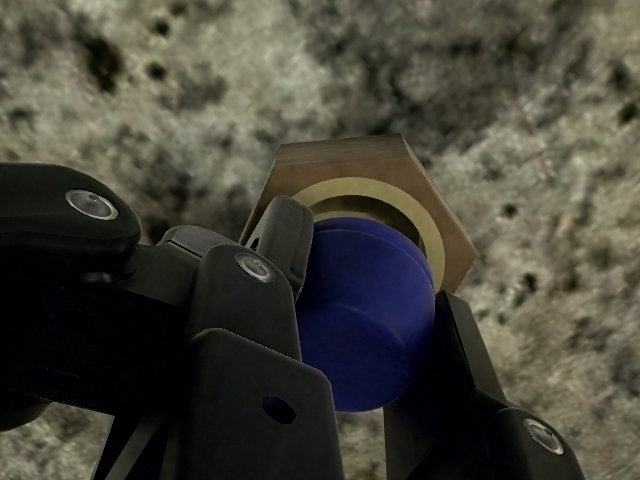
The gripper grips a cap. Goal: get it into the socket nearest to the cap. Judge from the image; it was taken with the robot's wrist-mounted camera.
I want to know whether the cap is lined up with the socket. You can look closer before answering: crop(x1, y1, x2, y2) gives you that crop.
crop(110, 40, 490, 420)
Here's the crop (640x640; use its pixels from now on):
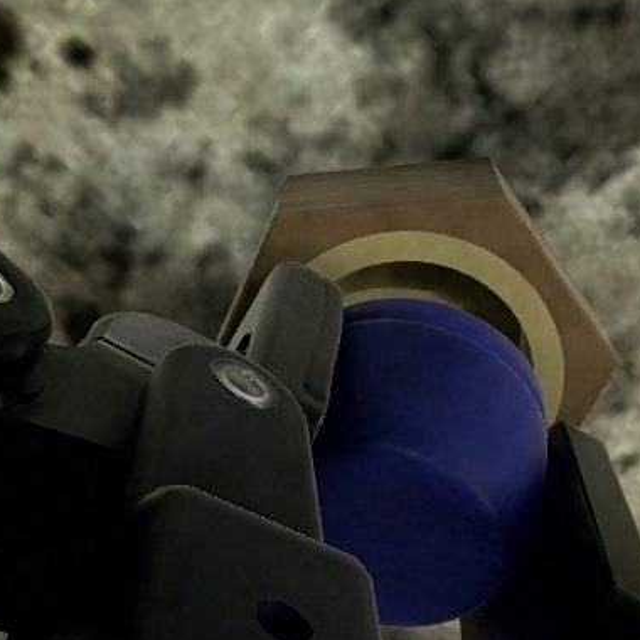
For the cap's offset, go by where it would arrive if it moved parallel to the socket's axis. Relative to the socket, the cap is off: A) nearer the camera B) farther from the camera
A
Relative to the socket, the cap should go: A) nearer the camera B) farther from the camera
B
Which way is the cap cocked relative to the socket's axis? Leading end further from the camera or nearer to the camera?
nearer
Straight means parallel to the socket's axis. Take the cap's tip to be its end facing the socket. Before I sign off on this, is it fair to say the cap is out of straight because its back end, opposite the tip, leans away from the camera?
Yes
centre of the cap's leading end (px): (414, 399)
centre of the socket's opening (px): (405, 382)
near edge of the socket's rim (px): (397, 260)
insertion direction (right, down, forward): [0.02, -0.39, 0.92]
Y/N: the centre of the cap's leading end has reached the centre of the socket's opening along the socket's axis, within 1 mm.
no
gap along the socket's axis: 12.7 mm
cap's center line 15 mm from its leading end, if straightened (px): (419, 465)
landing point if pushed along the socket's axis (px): (411, 354)
